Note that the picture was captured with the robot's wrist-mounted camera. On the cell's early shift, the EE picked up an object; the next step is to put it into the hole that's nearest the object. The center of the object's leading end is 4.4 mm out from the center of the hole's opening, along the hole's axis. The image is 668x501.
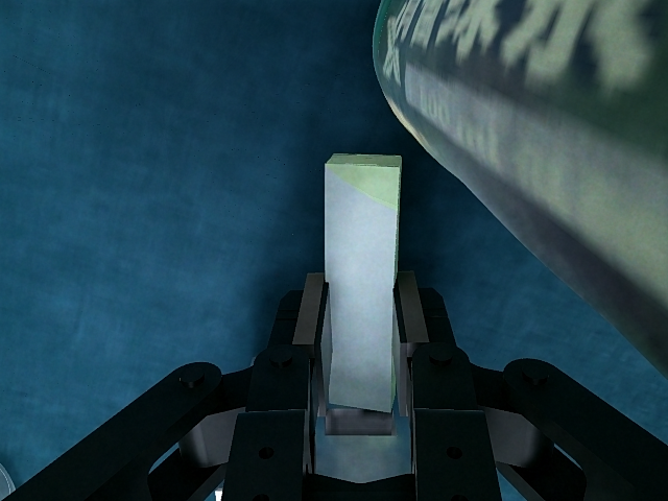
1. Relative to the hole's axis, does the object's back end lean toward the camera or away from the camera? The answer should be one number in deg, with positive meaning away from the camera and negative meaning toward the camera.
0.5

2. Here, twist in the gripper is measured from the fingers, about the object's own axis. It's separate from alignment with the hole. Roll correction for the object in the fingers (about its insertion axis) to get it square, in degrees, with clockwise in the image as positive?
-12.9°

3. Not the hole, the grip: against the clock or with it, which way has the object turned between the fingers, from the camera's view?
with

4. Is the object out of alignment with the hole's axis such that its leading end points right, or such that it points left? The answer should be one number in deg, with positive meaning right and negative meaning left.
0.2

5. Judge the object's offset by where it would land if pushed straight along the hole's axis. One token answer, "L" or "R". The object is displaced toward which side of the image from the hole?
R

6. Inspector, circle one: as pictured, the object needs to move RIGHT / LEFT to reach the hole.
Left

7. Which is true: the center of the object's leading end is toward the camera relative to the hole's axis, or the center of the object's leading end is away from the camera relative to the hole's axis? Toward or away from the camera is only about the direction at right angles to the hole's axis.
Away

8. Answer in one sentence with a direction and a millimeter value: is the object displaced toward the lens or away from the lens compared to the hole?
It is displaced 5.1 mm away from the lens.

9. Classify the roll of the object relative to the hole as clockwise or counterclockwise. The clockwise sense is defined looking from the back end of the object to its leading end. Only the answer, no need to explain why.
Clockwise
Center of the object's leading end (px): (362, 399)
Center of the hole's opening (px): (359, 421)
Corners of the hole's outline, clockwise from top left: (324, 408), (393, 408), (397, 435), (323, 435)
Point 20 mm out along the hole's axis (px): (360, 366)
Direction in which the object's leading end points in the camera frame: [0.01, 0.93, 0.36]
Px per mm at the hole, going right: 3.3
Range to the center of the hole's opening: 17.0 cm
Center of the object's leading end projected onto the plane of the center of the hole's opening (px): (362, 411)
